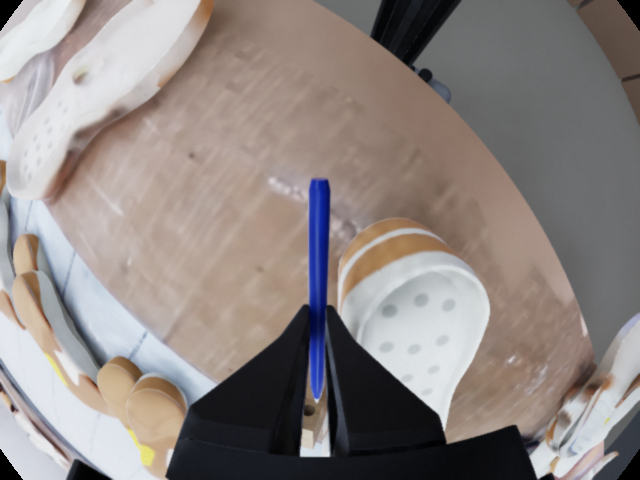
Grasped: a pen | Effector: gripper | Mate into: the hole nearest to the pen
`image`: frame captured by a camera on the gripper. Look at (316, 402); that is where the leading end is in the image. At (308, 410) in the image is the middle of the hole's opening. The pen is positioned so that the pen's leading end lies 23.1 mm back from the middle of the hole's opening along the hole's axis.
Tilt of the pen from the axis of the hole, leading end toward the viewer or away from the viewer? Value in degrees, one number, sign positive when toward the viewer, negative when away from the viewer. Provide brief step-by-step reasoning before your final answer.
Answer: Leading end at (316, 402)
50 mm back along its center line: (317, 350)
If it were straight, that would be at (318, 351)
The difference has a component of 1.4 px away from the viewer
At about 1.48 px/mm, that's 1.4 / 1.48 = 0.9 mm
Its rear end leans asin(0.9 / 50) = 1° that way, so its leading end points toward the viewer
Final answer: 1
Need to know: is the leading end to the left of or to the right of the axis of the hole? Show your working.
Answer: Leading end at (316, 402), hole at (308, 410)
Gap along the axis ≈ 23.1 mm
Pushed straight in, it lands at (316, 418)
Its miss has a component of 8.3 px to the right
Scale that way ≈ 1.45 px/mm
Offset = 8.3 / 1.45 = 5.7 mm
Final answer: Right
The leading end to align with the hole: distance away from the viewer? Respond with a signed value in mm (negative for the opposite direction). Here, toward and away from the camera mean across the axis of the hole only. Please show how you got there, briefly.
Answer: Leading end at (316, 402), hole at (308, 410)
Gap along the axis ≈ 23.1 mm
Pushed straight in, it lands at (316, 418)
Its miss has a component of 8.2 px toward the viewer
Scale that way ≈ 1.19 px/mm
Offset = 8.2 / 1.19 = 6.9 mm
Final answer: 6.9
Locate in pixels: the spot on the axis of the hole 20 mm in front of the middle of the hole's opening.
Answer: (307, 396)
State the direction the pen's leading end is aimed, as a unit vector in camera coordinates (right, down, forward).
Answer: [-0.01, 0.92, 0.39]
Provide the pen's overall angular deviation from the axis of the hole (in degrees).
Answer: 1
